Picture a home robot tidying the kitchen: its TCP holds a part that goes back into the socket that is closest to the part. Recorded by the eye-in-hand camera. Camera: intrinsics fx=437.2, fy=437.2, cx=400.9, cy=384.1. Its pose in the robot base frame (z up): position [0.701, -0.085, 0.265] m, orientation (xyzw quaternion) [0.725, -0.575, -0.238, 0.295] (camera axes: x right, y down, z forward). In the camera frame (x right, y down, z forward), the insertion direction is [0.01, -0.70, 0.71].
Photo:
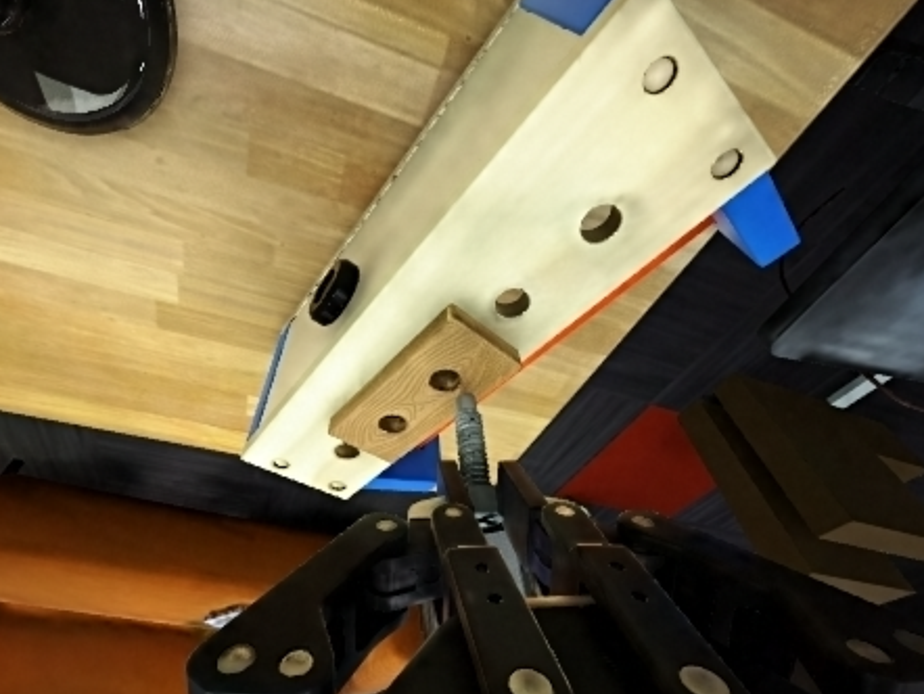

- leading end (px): [465, 398]
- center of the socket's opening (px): [445, 381]
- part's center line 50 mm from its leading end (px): [479, 514]
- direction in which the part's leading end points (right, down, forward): [-0.02, -0.82, 0.57]
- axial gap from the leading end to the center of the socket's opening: 0.0047 m
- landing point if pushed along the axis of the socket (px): [464, 390]
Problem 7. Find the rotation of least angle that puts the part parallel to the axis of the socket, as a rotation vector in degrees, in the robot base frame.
[-4, 10, 0]
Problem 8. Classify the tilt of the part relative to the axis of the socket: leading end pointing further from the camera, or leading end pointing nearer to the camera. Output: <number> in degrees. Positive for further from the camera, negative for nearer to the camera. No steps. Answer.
-11
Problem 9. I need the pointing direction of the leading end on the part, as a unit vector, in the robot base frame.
[0.18, 0.07, -0.98]
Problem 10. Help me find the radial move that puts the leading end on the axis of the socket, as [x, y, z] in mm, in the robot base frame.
[3.2, 9.8, 0.0]
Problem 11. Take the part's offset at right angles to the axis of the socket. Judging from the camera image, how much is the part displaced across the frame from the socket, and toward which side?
7.8 mm toward the right
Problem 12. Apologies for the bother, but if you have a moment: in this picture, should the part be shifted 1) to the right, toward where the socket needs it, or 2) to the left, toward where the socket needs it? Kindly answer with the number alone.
2
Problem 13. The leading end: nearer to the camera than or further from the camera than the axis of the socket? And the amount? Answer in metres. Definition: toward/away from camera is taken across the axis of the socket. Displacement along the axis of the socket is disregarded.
further, 0.0068 m
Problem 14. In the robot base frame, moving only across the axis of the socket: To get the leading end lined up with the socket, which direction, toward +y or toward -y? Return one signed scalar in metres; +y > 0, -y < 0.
0.0098
